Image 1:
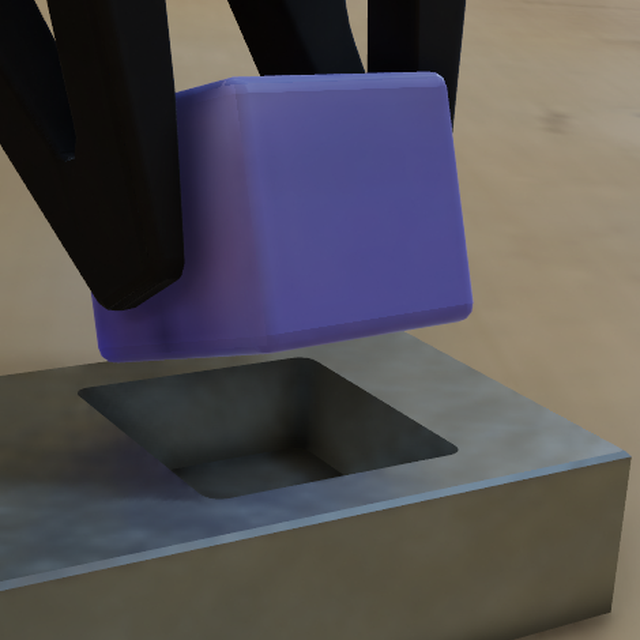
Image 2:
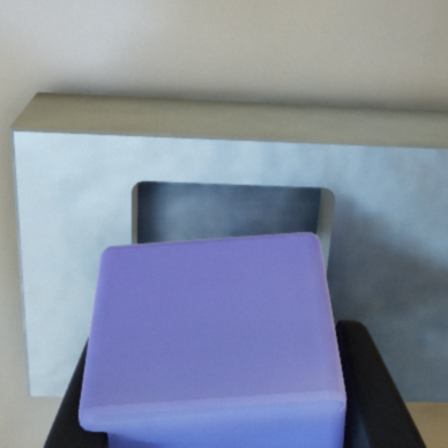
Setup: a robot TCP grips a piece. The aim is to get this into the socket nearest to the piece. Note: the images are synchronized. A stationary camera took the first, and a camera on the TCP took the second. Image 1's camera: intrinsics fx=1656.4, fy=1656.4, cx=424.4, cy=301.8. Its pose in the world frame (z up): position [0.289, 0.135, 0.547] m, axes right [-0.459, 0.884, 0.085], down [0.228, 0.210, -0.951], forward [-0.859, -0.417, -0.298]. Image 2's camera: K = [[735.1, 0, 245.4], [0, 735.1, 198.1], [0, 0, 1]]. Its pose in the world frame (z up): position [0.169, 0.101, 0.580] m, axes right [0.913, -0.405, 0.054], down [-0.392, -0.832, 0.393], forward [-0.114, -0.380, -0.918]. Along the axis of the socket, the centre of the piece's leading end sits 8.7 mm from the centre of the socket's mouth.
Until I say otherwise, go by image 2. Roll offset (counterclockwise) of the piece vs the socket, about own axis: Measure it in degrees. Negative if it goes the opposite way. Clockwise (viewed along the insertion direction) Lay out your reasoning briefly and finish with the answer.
Across its leading end, its midline runs from (119, 313) to (317, 299)
Matched to the socket, that would run from (118, 305) to (316, 308)
So it's rolled about 8° counterclockwise
Answer: +8

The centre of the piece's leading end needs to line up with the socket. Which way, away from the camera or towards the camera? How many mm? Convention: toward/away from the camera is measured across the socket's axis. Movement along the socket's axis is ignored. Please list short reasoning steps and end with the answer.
Image 2: leading end at (218, 306), socket at (229, 279)
Image 1: leading end at (286, 342), socket at (264, 420)
Let g be the gap along the axis, d the offset away from image 2's camera, and s the offset to the right in image 2
s ≈ -1.8 mm
In image 2 it looks 3.7 mm out along the axis: 0.49 g + 0.87 d + 0.01 s = 3.7
In image 1 it looks 8.3 mm out along the axis: 0.93 g + 0.3 d - 0.22 s = 8.3
Solving: g = 8.7 mm, d = -0.6 mm
Answer: away, 0.6 mm

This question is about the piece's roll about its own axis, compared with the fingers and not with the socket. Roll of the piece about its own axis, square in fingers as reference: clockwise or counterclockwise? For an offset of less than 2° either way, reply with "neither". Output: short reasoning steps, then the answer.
Across its leading end, its midline runs from (119, 313) to (317, 299)
Square in the fingers, that would run from (118, 305) to (316, 308)
So it's rolled about 8° counterclockwise
Answer: counterclockwise

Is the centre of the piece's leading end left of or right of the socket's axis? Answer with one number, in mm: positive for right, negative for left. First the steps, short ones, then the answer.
Leading end at (218, 306), socket at (229, 279)
Gap along the axis ≈ 8.7 mm
Pushed straight in, it lands at (217, 277)
Its miss has a component of 11.8 px left
Scale that way ≈ 6.5 px/mm
Offset = 11.8 / 6.5 = 1.8 mm
Answer: -1.8

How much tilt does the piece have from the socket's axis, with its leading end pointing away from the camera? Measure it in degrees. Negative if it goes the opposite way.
-20

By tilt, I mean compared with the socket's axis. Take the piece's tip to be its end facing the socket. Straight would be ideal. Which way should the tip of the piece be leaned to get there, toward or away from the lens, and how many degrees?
Away from the lens, 20°
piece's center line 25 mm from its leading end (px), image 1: (256, 105)
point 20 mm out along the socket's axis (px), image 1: (275, 239)
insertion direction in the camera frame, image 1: [-0.09, 0.95, 0.30]
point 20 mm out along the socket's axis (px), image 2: (234, 356)
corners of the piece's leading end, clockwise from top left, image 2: (99, 240), (318, 225), (316, 361), (135, 373)
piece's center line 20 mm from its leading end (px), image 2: (221, 434)
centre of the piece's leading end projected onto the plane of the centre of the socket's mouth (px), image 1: (281, 419)

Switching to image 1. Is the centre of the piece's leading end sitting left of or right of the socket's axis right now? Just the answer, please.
right

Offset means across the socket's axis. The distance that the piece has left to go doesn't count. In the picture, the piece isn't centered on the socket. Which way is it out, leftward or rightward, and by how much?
Rightward, 1.8 mm

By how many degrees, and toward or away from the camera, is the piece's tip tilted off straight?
16 degrees, toward the camera.

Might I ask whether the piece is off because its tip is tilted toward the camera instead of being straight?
Yes
